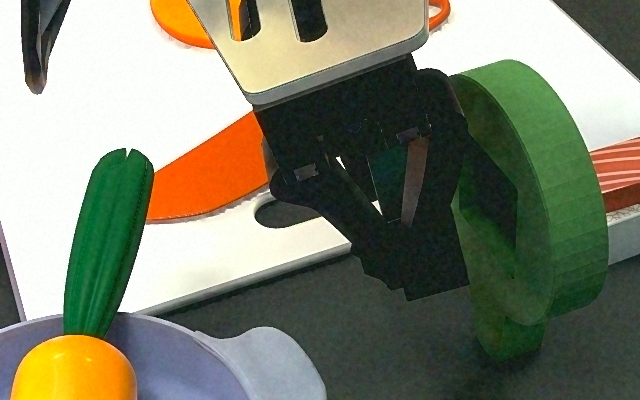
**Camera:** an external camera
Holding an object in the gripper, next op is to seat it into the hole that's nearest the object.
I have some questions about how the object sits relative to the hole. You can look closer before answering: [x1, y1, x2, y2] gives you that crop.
[310, 40, 590, 320]
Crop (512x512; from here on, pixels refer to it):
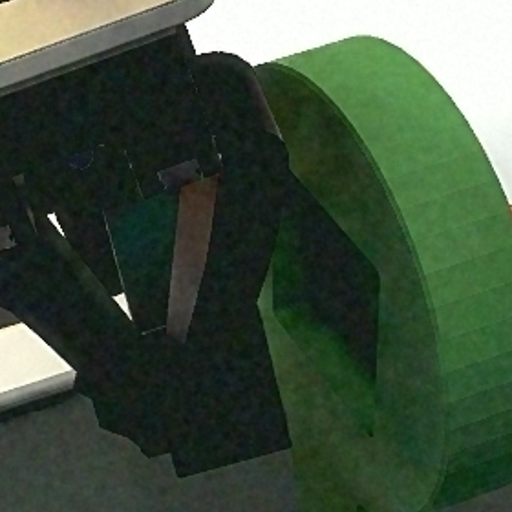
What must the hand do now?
Tilt the object's rear end 2.6° toward the bottom of the picture and 17.6° toward the viewer, pivoting on its leading end. Move the object 2 mm toward the bottom of the picture and 3 mm toward the viewer. Then guide it straight in.
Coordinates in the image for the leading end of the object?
(253, 306)
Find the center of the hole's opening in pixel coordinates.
(323, 295)
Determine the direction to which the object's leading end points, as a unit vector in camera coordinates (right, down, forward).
[0.96, -0.27, -0.06]
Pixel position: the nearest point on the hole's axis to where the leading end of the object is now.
(262, 315)
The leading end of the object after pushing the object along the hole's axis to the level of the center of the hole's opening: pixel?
(313, 287)
